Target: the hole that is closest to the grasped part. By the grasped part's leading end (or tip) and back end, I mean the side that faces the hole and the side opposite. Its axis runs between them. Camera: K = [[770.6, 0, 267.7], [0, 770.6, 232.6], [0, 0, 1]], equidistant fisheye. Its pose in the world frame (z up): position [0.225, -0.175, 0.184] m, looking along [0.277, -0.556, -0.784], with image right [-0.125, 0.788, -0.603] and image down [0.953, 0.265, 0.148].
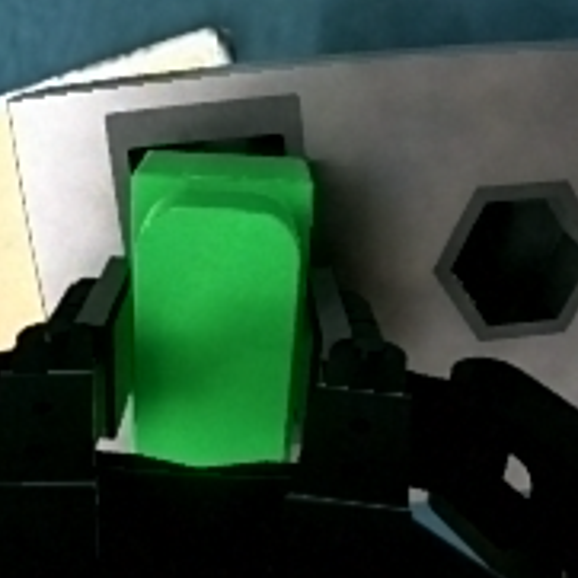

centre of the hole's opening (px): (222, 288)
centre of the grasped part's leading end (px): (219, 301)
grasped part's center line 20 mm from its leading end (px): (215, 340)
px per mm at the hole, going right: 4.6
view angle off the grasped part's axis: 22 degrees
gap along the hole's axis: 3.2 mm
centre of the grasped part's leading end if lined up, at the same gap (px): (220, 293)
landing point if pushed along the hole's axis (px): (220, 296)
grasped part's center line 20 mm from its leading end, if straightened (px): (208, 339)
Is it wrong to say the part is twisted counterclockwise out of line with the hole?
Yes
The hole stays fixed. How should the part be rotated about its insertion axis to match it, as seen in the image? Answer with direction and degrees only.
counterclockwise 9 degrees
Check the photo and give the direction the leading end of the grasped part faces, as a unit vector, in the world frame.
[0.00, -0.63, -0.78]
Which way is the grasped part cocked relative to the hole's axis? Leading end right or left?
left
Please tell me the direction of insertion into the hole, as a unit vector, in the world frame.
[0.00, -0.57, -0.82]
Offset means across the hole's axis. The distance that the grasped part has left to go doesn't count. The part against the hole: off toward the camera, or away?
away
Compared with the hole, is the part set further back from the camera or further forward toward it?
Further back
